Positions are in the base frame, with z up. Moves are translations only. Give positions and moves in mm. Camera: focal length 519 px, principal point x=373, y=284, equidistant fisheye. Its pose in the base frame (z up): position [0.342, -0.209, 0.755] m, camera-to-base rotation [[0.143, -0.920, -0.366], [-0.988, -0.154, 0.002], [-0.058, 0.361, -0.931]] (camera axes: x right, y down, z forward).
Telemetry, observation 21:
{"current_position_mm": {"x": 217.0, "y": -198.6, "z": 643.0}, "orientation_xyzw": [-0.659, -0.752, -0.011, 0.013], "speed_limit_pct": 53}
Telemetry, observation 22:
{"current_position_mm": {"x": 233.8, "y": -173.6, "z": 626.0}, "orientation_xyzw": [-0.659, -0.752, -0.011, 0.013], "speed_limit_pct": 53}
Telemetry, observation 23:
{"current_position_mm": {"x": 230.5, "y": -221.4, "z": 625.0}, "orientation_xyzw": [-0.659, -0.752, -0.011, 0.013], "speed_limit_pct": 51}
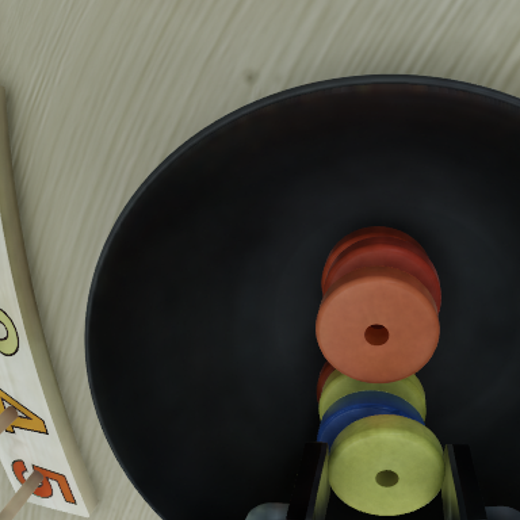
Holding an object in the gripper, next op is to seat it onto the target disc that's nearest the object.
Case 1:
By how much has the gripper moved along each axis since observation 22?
{"x": -3.3, "y": -47.8, "z": -1.0}
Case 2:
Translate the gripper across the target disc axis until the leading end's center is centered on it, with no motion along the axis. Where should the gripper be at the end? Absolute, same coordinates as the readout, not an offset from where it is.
{"x": 228.2, "y": -216.3, "z": 625.0}
